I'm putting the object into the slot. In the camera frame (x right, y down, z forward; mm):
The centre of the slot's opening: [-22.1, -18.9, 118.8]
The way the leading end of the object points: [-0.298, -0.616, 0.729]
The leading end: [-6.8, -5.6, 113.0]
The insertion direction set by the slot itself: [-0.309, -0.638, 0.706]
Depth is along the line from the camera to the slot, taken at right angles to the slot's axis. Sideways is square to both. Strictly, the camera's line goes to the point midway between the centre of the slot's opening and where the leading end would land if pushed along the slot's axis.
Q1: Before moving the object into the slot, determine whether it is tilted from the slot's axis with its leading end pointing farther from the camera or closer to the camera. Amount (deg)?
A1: farther, 2°
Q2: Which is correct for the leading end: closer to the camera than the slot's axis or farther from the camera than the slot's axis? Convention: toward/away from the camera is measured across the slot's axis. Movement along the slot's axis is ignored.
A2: farther
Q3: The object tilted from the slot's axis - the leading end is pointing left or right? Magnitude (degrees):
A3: 0°
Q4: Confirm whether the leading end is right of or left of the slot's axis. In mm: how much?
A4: right, 8.8 mm
